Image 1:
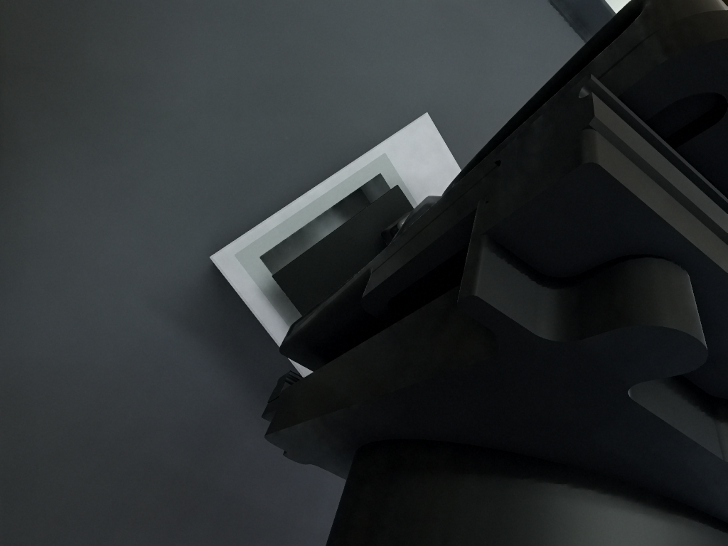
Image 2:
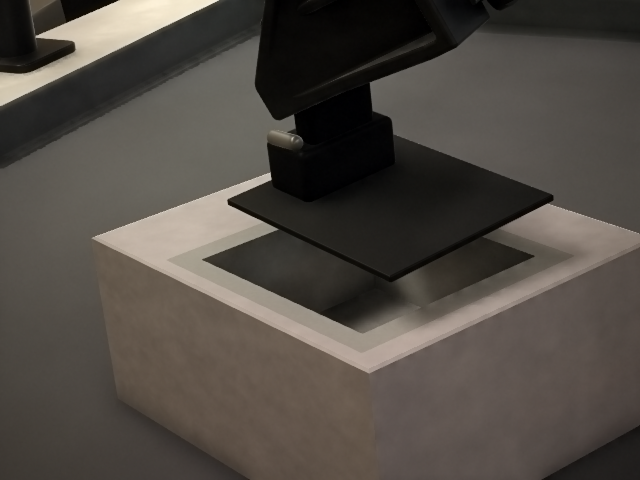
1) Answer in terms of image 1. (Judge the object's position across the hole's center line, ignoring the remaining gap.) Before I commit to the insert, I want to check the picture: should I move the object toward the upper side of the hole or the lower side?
Move it toward the upper side in the picture.
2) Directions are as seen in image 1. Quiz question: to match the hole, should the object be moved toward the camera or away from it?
Toward it
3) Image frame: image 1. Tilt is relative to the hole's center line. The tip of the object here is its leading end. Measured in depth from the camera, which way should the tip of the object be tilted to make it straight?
Toward the camera
